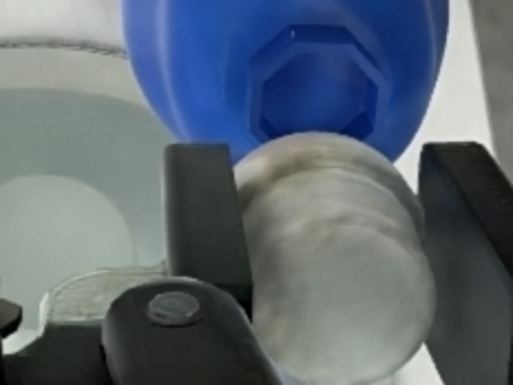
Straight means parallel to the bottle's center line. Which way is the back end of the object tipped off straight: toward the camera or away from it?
The back end is tipped toward the camera.

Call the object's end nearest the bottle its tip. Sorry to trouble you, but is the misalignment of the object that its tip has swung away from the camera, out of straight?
Yes

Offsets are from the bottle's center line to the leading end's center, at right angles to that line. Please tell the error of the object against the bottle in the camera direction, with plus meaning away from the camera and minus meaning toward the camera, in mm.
+1.8 mm

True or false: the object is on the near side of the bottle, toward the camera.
False

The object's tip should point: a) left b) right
b

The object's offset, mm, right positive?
-5.6 mm

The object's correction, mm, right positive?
5.6 mm

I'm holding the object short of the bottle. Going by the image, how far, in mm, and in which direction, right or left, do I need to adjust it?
5.6 mm, right
